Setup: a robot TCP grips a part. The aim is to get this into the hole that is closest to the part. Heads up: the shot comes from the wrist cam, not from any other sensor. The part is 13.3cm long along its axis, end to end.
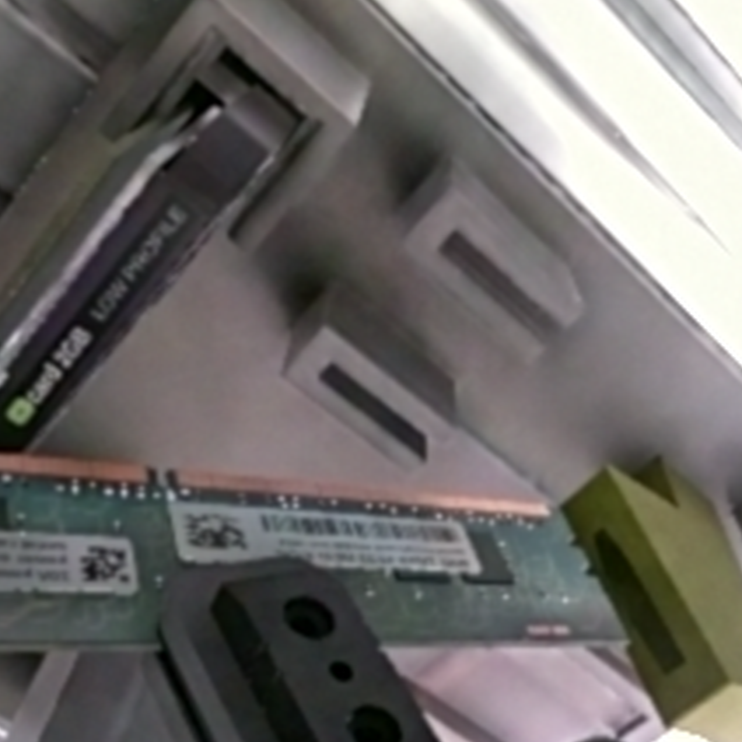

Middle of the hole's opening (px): (633, 597)
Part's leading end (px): (590, 572)
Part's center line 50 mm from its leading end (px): (328, 560)
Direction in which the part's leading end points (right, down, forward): [0.83, 0.07, 0.55]
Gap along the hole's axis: 15 mm
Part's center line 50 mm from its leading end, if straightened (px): (387, 475)
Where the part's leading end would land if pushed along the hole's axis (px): (636, 594)
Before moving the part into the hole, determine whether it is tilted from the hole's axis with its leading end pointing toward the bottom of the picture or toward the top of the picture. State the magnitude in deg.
Up, 17 deg
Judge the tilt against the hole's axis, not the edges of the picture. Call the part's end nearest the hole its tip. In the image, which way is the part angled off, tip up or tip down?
Tip up
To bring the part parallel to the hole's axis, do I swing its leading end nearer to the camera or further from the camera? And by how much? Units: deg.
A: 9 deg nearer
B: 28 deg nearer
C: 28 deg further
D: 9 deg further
D
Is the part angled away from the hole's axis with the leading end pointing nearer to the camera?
Yes
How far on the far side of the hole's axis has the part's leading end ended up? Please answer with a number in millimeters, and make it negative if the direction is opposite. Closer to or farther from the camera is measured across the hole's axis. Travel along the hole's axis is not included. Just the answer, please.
0
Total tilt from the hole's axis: 19 deg
